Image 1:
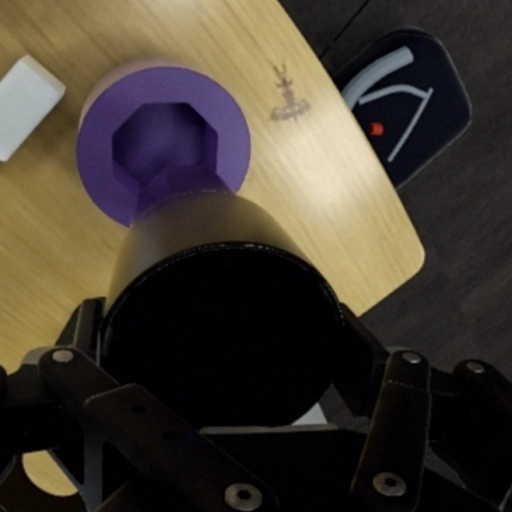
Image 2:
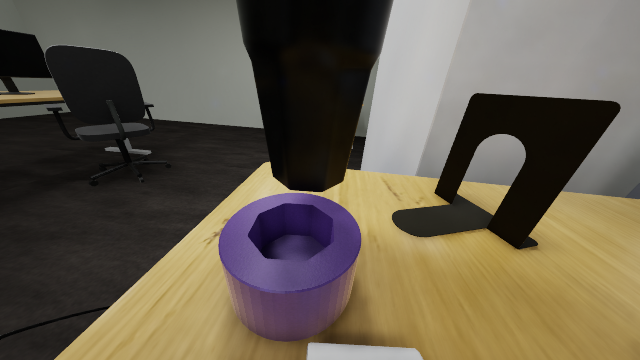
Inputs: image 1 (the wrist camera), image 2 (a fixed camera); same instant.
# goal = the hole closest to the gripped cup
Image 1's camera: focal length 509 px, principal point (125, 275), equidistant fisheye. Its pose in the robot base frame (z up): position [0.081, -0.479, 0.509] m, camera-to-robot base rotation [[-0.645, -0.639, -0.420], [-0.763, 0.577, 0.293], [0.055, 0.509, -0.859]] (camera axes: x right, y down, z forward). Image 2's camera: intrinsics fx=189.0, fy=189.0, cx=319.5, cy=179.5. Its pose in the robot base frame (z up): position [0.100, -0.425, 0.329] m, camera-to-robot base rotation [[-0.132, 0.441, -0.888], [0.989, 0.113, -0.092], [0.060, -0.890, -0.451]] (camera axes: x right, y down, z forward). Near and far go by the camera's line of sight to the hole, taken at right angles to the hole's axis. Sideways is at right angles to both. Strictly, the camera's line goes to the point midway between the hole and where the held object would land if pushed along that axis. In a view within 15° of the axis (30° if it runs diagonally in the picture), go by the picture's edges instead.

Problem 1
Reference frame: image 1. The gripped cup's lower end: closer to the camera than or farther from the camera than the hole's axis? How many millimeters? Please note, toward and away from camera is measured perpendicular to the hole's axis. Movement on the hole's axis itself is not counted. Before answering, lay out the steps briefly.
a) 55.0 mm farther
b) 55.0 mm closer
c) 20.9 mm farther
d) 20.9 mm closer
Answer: Image 1: leading end at (187, 211), hole at (165, 154)
Image 2: leading end at (309, 172), hole at (293, 226)
Let g be the gap along the axis, d the offset away from image 1's camera, and s the offset to the right in image 1
s ≈ -1.1 mm
In image 1 it looks 31.5 mm out along the axis: 0.32 g + 0.95 d + 0.01 s = 31.5
In image 2 it looks 39.0 mm out along the axis: 0.76 g + 0.56 d + 0.34 s = 39.0
Solving: g = 36.4 mm, d = 20.9 mm
Answer: c

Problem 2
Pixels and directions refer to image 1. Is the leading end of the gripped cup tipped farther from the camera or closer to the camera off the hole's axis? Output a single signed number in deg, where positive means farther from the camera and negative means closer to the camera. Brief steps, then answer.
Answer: Leading end at (187, 211)
50 mm back along its center line: (197, 250)
If it were straight, that would be at (205, 257)
The difference has a component of 9.1 px closer to the camera
At about 2.0 px/mm, that's 9.1 / 2.0 = 4.6 mm
Its back end leans asin(4.6 / 50) = 5° that way, so its leading end points farther from the camera
Answer: 5

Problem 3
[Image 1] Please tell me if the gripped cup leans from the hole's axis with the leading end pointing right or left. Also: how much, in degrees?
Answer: right, 2°
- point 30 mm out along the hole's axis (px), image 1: (172, 171)
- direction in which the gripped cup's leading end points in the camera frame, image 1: [0.02, -0.45, 0.89]
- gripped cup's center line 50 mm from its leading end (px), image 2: (311, 101)
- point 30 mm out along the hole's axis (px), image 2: (293, 192)
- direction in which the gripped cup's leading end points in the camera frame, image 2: [-0.06, 0.84, 0.54]
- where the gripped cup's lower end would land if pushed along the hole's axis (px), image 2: (307, 212)
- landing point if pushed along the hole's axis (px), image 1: (176, 186)

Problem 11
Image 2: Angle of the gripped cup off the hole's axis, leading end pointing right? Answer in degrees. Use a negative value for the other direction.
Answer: 0
